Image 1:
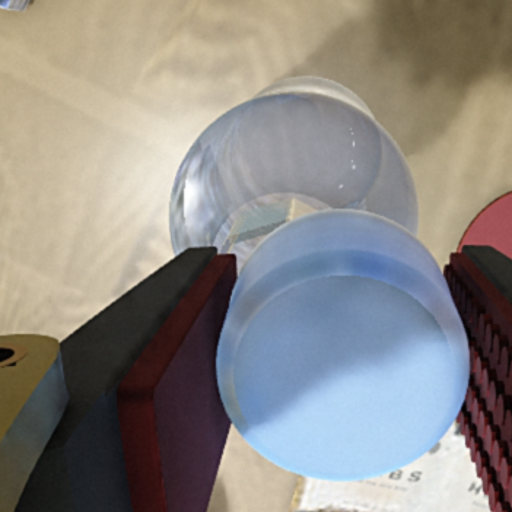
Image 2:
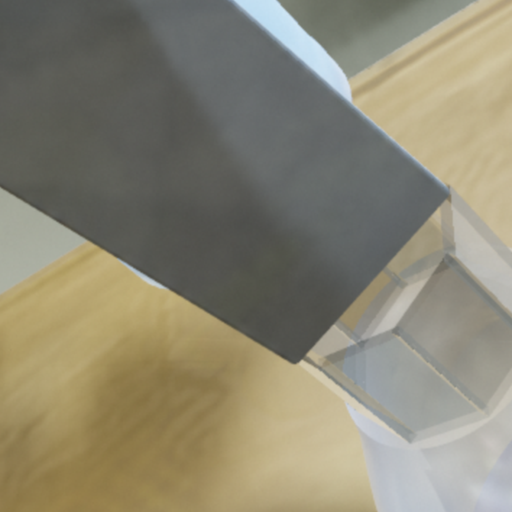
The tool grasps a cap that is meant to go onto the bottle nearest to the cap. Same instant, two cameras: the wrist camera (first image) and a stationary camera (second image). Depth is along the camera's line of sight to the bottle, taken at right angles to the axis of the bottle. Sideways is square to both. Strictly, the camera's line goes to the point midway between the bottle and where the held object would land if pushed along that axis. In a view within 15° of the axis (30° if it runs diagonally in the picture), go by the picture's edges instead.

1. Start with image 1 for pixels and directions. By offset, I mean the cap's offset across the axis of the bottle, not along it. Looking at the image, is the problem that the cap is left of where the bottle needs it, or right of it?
It's right of it.

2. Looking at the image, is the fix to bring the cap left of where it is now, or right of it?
The fix is to bring it left.

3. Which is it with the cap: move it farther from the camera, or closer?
Move it farther from the camera, 3 mm.
